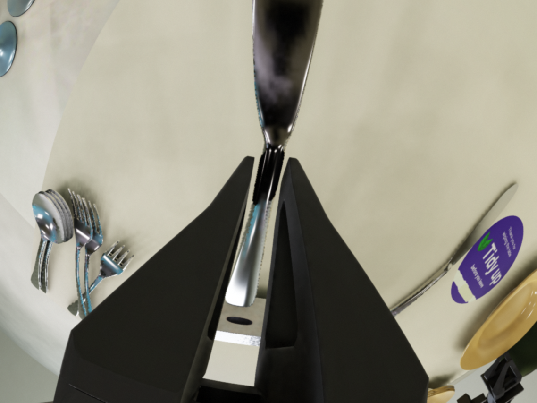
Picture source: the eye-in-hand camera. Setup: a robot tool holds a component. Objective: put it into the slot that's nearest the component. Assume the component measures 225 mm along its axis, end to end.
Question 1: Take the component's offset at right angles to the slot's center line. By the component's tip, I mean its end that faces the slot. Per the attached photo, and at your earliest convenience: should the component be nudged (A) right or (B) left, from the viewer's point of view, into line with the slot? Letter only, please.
A

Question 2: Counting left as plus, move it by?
-4.0 mm

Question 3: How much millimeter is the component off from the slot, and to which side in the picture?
4.0 mm to the left

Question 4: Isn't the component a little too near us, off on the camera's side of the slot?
Yes

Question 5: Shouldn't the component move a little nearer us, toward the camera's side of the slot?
No
